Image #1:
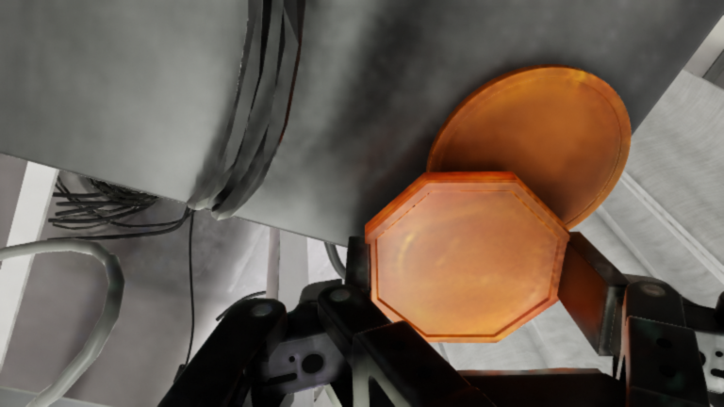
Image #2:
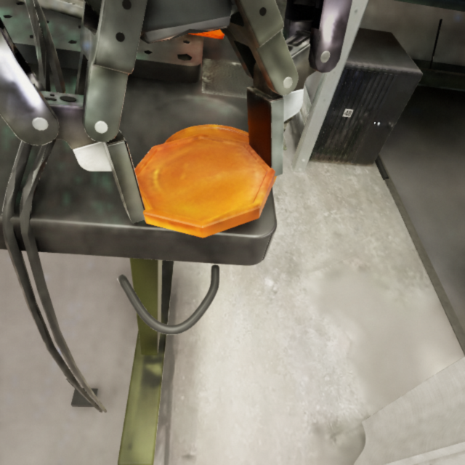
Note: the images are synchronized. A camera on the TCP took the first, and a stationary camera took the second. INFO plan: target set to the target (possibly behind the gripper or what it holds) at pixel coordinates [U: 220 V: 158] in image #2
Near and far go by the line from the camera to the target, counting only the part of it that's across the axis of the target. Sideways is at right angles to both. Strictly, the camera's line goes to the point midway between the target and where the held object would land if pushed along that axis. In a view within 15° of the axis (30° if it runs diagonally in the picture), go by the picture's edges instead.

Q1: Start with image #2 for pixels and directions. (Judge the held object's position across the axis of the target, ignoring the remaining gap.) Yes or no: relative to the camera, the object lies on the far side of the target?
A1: No
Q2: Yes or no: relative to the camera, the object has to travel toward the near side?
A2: No
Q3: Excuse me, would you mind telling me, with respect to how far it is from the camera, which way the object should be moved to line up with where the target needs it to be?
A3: Farther from the camera
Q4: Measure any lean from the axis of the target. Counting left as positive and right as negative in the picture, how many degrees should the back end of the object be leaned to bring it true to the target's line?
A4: -8.8°
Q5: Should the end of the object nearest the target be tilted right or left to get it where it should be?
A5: left
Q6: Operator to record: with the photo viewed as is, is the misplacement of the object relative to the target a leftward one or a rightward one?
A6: Leftward
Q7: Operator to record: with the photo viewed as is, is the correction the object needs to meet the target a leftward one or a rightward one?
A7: Rightward
